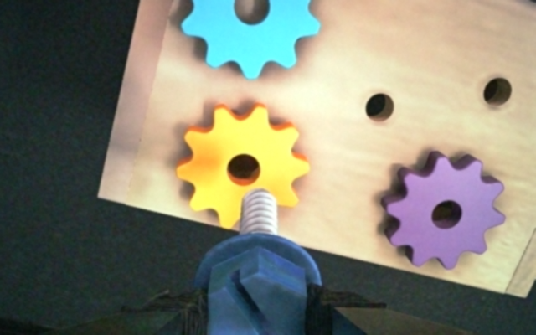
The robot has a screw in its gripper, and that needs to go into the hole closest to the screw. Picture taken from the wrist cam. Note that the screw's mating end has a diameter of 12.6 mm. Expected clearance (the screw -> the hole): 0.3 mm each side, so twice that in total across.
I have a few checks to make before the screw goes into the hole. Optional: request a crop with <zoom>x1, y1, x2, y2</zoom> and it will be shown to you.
<zoom>150, 110, 340, 300</zoom>
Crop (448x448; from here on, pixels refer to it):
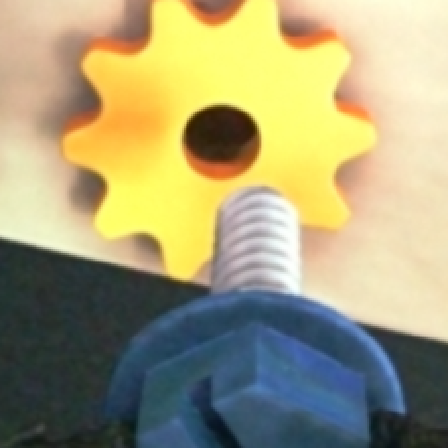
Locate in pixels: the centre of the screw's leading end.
[253, 215]
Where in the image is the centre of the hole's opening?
[220, 142]
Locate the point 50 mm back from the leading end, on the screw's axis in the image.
[247, 435]
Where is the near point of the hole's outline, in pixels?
[215, 105]
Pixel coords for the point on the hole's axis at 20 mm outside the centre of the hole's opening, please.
[226, 182]
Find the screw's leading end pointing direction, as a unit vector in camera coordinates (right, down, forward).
[-0.01, -0.43, 0.90]
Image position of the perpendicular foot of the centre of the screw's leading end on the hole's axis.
[228, 203]
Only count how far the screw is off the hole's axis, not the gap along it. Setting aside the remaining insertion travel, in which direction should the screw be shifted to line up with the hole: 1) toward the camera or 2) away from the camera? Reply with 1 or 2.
1
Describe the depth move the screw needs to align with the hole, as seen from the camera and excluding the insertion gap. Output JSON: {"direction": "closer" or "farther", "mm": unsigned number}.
{"direction": "closer", "mm": 3}
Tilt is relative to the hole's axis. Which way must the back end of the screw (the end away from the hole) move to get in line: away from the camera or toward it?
Toward it
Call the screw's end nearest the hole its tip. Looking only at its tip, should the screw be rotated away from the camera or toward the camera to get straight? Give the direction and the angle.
Away from the camera, 7.1°
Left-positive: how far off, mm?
-3 mm
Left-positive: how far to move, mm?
3 mm
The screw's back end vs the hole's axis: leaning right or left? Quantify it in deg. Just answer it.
left, 5.5°
